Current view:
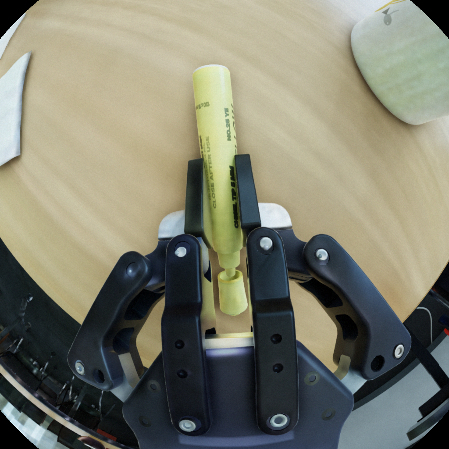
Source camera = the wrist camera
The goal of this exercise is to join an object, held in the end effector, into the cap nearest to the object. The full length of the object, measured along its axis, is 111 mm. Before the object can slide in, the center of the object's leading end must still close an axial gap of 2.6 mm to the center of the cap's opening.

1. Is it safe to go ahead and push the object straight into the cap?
No. Tilt the object's tail end 3° to the far side, pivoting on its leading end. Move the object 6.9 mm to the far side. Then guide it straight in.
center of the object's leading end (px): (230, 277)
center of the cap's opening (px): (229, 275)
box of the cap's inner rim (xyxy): [219, 270, 240, 280]
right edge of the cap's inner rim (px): (240, 273)
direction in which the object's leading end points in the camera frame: [0.09, 0.95, 0.31]
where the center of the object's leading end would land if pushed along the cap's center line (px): (231, 281)
